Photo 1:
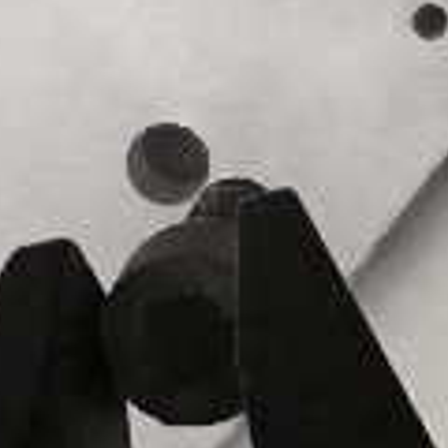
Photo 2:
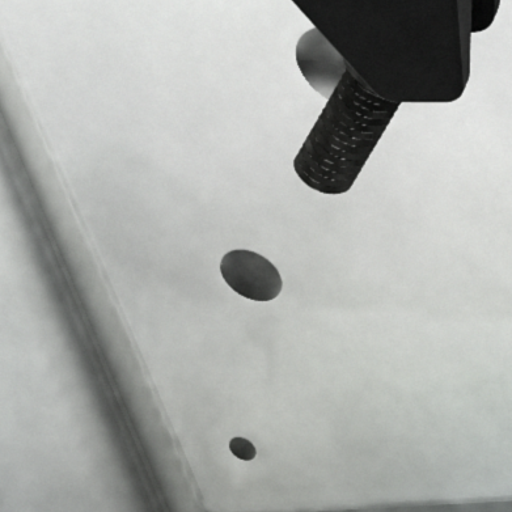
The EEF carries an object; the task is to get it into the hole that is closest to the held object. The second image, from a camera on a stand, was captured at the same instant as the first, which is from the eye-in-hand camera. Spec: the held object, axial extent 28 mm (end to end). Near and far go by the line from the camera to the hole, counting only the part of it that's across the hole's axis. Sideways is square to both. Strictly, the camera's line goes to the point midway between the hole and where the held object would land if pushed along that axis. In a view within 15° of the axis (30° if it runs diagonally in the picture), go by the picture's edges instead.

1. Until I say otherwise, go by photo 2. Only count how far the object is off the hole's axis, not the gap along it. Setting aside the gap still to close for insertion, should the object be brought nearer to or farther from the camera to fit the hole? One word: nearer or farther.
farther
